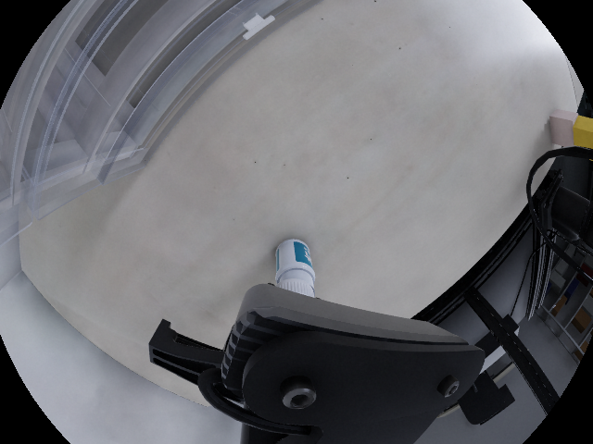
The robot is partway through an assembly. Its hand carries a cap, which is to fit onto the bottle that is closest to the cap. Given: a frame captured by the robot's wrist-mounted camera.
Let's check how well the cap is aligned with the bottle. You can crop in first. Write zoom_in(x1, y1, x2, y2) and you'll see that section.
zoom_in(240, 250, 340, 350)
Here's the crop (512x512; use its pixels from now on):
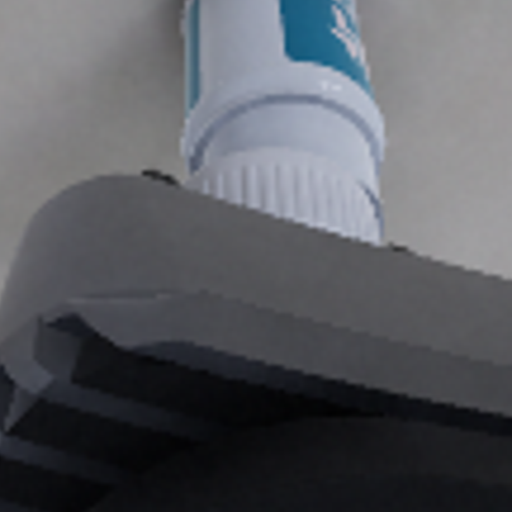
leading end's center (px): [268, 230]
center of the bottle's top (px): [293, 231]
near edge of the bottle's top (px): [287, 163]
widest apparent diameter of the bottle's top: 183 px
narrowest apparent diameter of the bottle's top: 129 px
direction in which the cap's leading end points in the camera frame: [-0.07, -0.37, 0.93]
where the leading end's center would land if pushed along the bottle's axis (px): [268, 224]
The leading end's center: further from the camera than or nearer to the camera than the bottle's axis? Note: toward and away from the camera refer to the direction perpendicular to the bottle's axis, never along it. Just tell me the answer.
nearer
